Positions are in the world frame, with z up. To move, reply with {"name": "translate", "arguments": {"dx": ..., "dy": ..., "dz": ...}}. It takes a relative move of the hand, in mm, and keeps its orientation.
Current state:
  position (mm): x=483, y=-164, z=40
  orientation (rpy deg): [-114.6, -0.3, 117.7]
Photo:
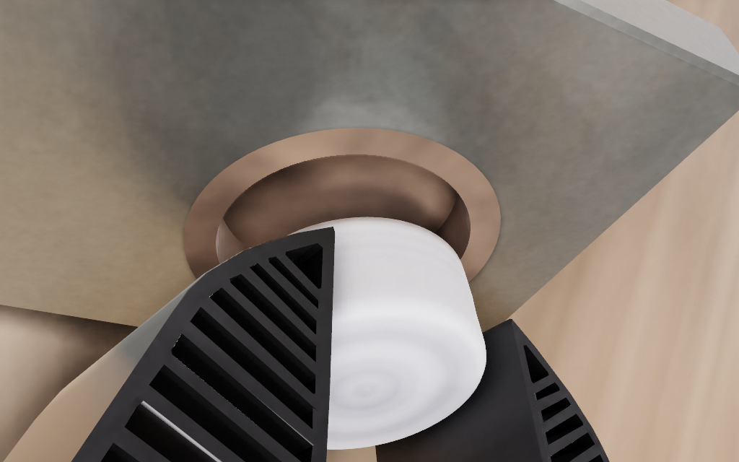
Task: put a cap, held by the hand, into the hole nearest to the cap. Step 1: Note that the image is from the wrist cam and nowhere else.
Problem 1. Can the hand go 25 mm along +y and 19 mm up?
{"name": "translate", "arguments": {"dx": 0, "dy": 25, "dz": 19}}
